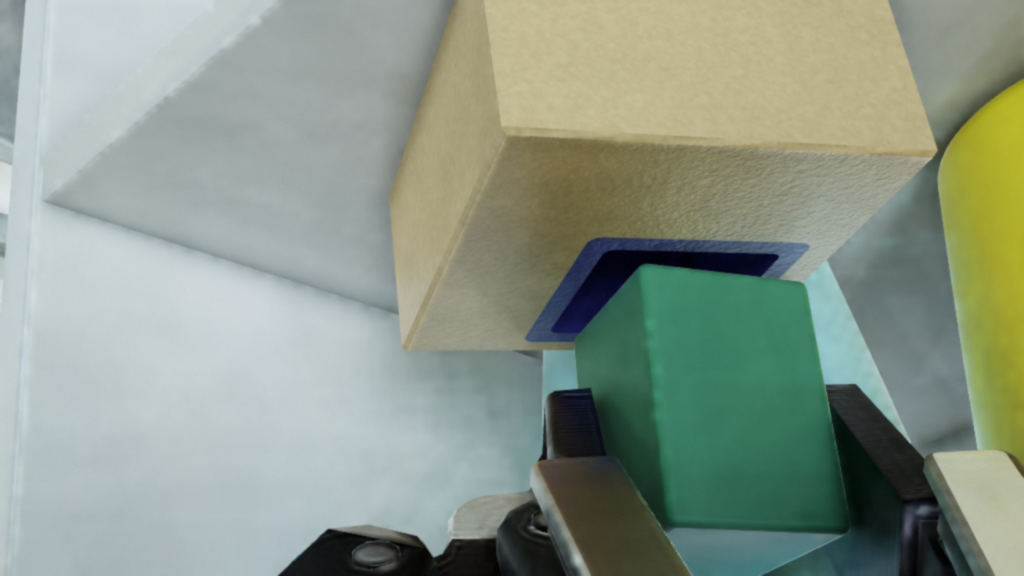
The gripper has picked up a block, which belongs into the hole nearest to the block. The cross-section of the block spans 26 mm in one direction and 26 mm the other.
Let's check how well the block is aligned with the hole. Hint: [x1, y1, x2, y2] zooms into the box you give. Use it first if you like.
[450, 126, 900, 576]
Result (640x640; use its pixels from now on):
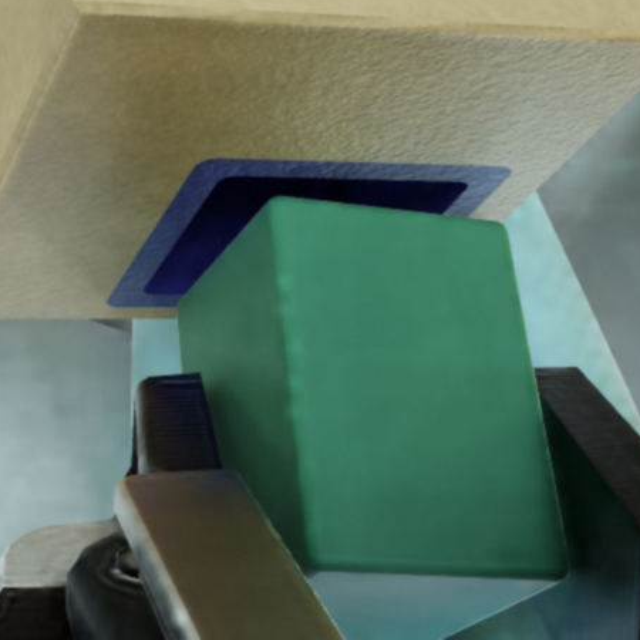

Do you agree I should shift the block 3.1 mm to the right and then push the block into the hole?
Not yet. That move goes the wrong way. Tilt the block's rear end 4° to the right, pivoting on its leading end. Twist it 3° anticlockwise, as seen from its rear end. Move the block 3.1 mm to the left. Then guide it straight in.

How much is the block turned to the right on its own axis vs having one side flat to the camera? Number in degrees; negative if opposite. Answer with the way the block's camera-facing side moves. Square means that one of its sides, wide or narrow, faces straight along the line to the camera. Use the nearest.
+29

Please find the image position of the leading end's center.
(334, 262)

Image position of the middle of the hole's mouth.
(299, 240)

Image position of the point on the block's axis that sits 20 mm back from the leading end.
(358, 447)

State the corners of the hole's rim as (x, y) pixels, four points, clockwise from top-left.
(221, 175), (473, 182), (364, 295), (139, 294)

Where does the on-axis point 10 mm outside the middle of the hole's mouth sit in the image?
(316, 329)

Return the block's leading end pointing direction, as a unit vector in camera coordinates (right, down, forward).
[-0.05, -0.89, 0.45]

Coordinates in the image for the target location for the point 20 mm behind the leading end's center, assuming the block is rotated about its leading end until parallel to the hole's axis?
(372, 446)

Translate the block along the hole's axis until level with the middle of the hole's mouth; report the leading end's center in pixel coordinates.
(328, 235)
